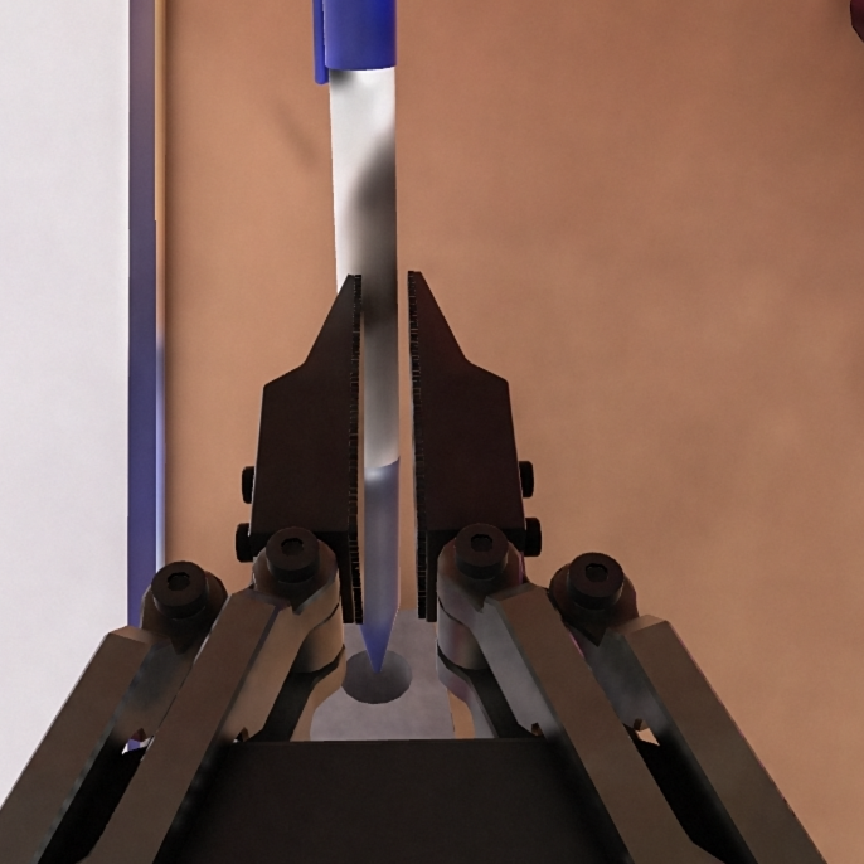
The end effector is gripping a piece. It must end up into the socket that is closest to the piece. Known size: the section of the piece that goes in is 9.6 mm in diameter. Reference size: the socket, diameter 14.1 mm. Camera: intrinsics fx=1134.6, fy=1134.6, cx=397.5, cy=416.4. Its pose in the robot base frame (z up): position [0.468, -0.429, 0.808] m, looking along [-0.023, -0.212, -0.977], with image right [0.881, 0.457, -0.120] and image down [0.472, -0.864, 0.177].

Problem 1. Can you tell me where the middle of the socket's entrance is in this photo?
[376, 675]
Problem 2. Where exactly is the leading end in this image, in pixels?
[377, 670]
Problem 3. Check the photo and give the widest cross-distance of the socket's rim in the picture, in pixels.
73 px
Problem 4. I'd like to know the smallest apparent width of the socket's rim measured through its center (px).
55 px
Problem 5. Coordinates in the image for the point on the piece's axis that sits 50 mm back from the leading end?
[371, 442]
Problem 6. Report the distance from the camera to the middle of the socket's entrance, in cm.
22.8 cm
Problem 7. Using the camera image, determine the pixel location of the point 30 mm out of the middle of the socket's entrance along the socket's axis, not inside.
[371, 561]
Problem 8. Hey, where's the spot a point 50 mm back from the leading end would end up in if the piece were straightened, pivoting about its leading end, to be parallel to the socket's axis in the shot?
[369, 467]
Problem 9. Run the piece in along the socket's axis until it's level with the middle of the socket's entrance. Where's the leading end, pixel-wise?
[377, 675]
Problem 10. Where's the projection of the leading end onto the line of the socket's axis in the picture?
[375, 670]
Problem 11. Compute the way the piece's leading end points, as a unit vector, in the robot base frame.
[0.43, -0.86, -0.27]
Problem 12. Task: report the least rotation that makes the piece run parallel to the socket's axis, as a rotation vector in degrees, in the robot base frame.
[8, 4, -1]
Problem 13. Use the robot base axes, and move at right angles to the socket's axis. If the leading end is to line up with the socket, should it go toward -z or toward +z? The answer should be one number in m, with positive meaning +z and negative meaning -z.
0.000
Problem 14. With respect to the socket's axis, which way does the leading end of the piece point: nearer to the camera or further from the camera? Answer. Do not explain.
nearer
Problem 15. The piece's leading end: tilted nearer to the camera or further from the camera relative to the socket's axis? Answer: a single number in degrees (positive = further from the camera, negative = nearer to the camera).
-9
